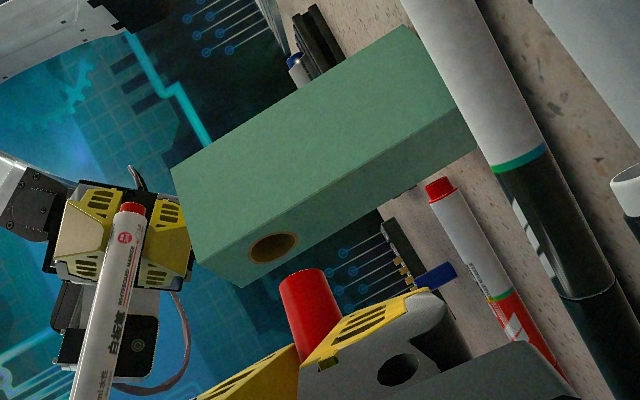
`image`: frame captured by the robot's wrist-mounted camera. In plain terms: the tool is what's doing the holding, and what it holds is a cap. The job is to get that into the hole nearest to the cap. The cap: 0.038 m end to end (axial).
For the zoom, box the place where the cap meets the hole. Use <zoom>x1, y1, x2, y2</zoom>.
<zoom>170, 160, 380, 370</zoom>
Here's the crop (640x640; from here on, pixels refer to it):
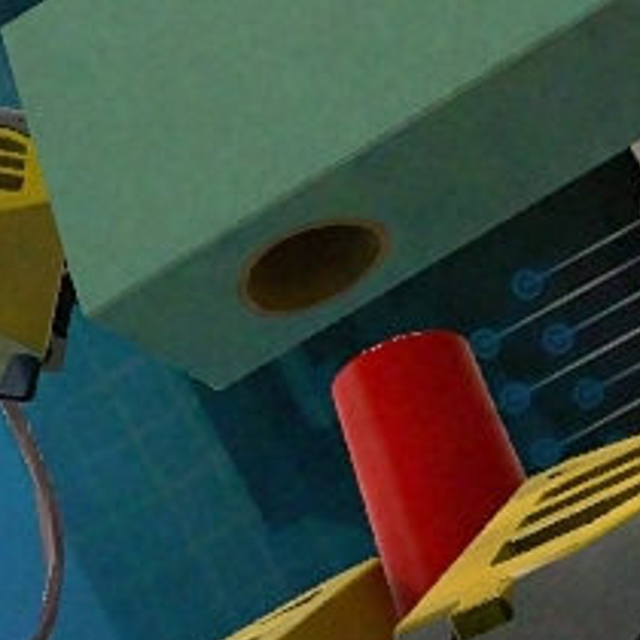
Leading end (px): [401, 369]
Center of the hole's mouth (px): [313, 268]
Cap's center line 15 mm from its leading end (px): [446, 498]
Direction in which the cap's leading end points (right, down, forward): [-0.33, -0.75, 0.57]
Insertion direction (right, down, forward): [-0.40, -0.73, 0.55]
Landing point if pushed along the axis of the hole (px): [332, 216]
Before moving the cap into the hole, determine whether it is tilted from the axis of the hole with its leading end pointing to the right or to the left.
Right
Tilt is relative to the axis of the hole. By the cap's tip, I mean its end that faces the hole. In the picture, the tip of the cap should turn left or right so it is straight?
left
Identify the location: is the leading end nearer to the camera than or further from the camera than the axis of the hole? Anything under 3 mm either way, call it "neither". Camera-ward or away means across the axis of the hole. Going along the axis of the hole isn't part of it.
Nearer
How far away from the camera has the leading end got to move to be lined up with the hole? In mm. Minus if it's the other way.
+9.0
